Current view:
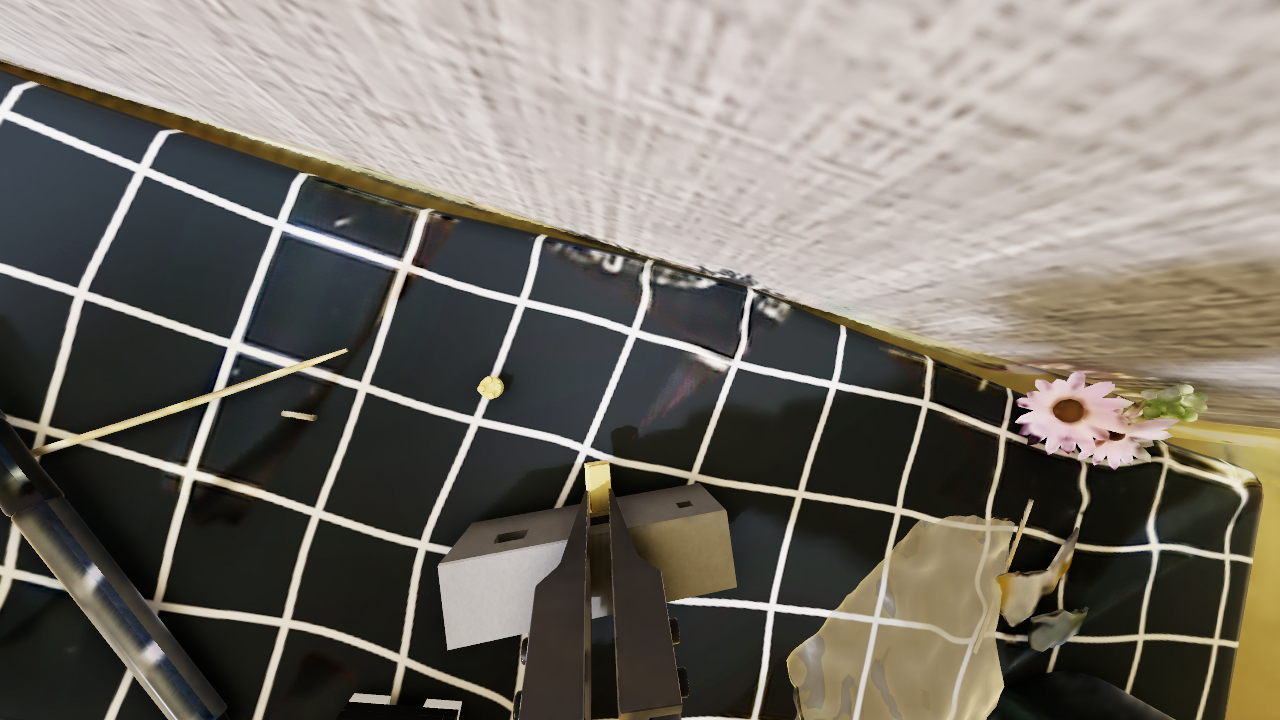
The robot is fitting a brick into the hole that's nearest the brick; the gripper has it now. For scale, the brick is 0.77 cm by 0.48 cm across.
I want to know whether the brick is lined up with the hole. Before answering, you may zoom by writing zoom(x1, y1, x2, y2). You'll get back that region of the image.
zoom(550, 430, 650, 530)
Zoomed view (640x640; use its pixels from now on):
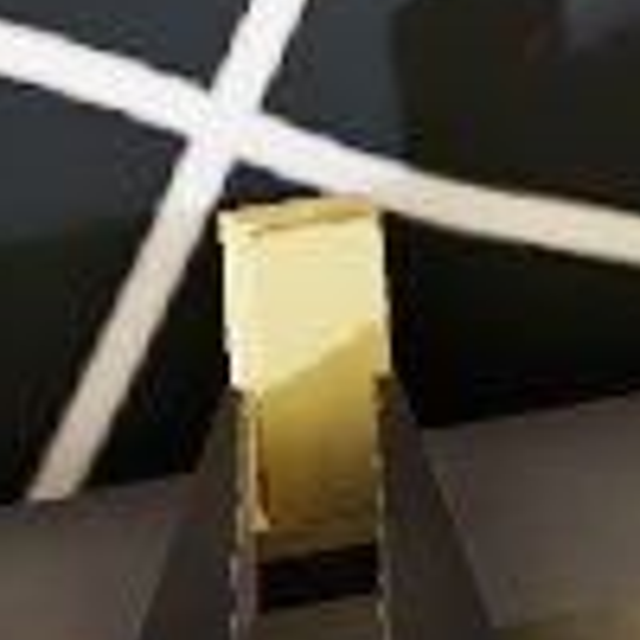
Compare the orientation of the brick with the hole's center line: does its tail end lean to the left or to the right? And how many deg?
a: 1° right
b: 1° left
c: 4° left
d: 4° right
d
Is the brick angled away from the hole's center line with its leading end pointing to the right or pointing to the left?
left
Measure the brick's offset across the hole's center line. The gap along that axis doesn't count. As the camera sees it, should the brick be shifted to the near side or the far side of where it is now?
the near side
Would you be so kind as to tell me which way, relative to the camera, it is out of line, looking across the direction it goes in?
Away from the camera
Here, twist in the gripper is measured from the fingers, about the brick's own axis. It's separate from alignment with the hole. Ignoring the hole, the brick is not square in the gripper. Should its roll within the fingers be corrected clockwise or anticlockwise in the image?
Clockwise
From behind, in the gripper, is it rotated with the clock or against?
against
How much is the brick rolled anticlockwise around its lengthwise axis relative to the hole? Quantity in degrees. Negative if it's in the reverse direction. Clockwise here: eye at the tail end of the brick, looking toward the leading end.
14
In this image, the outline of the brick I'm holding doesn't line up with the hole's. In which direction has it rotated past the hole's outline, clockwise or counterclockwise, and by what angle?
Counterclockwise, 14°.
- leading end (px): (322, 511)
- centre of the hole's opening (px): (322, 575)
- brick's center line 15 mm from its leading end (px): (304, 219)
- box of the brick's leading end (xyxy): [241, 486, 399, 538]
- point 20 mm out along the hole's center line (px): (271, 178)
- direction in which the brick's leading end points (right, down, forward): [0.07, 1.00, -0.05]
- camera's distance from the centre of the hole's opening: 13.1 cm
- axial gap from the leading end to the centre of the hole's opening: 1.7 mm
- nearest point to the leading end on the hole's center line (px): (318, 541)
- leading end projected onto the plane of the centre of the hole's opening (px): (326, 544)
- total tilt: 4°
